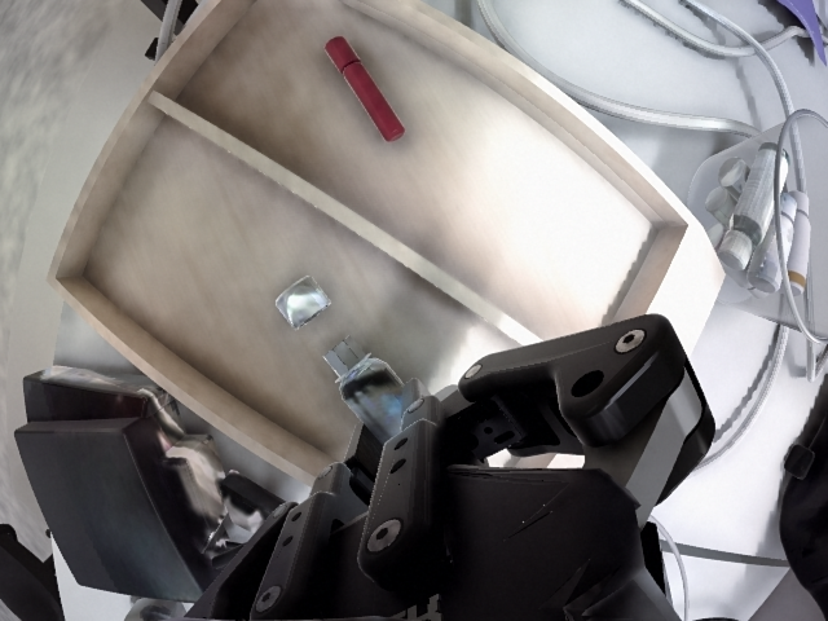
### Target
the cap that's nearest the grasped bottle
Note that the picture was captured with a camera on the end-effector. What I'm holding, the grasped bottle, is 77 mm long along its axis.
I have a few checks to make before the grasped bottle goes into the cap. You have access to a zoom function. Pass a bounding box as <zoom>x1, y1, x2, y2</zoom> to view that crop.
<zoom>230, 260, 430, 460</zoom>
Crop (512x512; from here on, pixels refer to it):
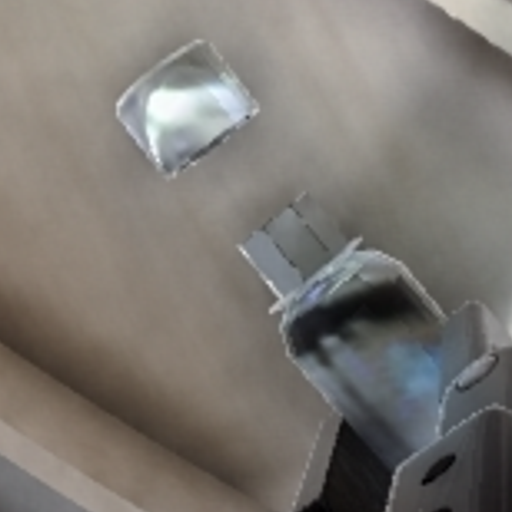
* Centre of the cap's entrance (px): [213, 143]
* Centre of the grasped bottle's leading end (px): [272, 219]
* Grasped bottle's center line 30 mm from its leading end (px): [401, 374]
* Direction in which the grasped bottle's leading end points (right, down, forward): [-0.62, -0.78, -0.06]
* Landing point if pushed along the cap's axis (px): [212, 143]
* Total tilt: 1 degree
